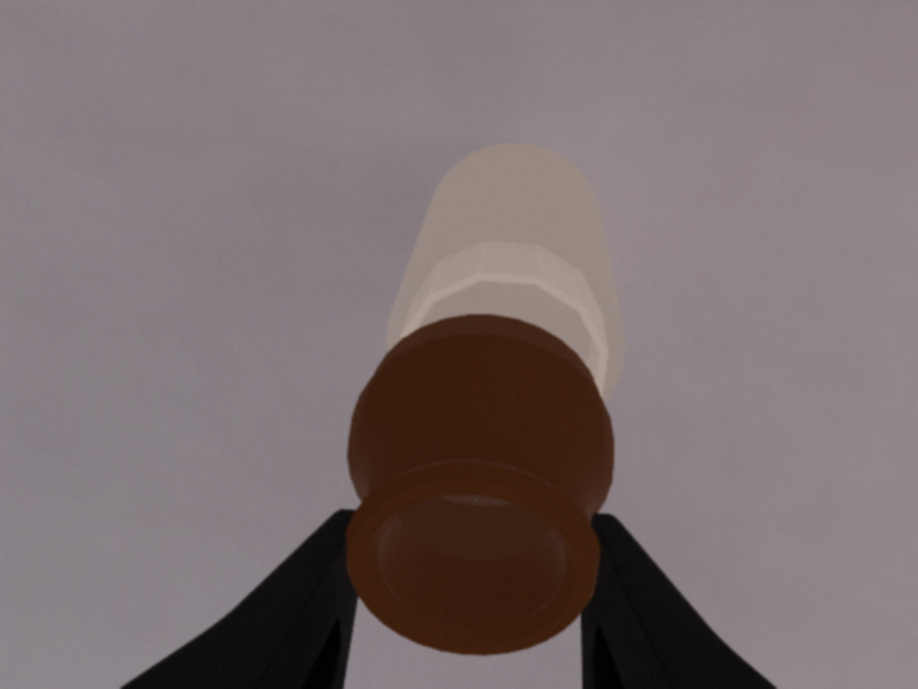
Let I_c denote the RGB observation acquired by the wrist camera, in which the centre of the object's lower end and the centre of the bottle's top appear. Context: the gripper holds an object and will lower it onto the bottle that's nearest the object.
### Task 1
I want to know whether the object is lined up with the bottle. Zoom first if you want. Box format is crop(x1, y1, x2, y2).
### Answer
crop(200, 160, 660, 620)
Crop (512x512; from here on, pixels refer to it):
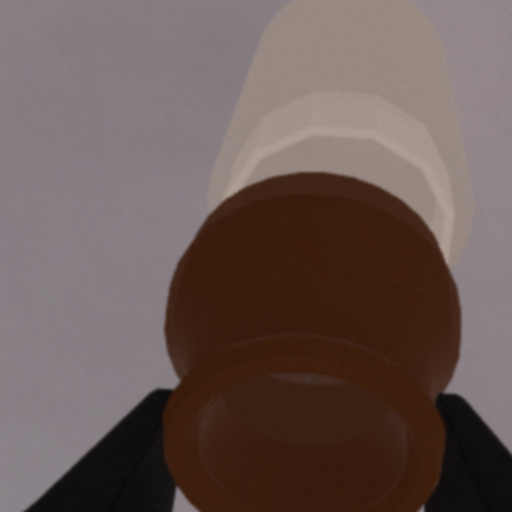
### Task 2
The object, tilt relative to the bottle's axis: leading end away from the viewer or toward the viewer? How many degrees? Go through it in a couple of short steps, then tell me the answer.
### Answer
If it were straight, the object would be seen about 35° from end-on
It's seen about 36° from end-on
Its tail end leans 36 - 35 = 1° away from the viewer, so its leading end points toward the viewer
Final answer: Toward, 1 degree
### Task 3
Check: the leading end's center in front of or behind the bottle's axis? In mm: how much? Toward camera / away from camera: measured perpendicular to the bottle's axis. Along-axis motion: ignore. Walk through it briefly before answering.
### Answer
Leading end at x=315, y=286, bottle at x=336, y=231
Gap along the axis ≈ 4.9 mm
Pushed straight on, it lands at x=317, y=268
Its miss has a component of 38.5 px away from the viewer
Scale that way ≈ 5.61 px/mm
Offset = 38.5 / 5.61 = 6.9 mm
Final answer: Behind, 6.9 mm
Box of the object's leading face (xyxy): [186, 172, 447, 385]
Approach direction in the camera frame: [0.09, -0.49, 0.87]
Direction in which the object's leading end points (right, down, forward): [0.08, -0.51, 0.86]
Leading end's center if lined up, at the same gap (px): x=335, y=249
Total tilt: 2 degrees
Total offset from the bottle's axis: 7.3 mm
